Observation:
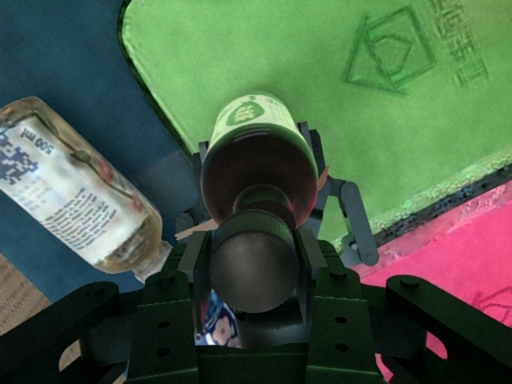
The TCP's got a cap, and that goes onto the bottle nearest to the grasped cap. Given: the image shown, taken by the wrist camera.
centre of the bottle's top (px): (264,229)
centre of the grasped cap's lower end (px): (253,247)
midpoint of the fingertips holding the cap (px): (252,259)
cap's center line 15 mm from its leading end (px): (253,264)
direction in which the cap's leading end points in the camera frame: [-0.01, -0.28, 0.96]
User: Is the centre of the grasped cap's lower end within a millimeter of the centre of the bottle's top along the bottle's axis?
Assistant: no
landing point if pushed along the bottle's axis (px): (252,231)
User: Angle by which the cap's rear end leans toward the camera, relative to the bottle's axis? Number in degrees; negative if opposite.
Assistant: 5
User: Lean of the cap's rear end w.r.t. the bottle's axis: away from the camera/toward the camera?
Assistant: toward
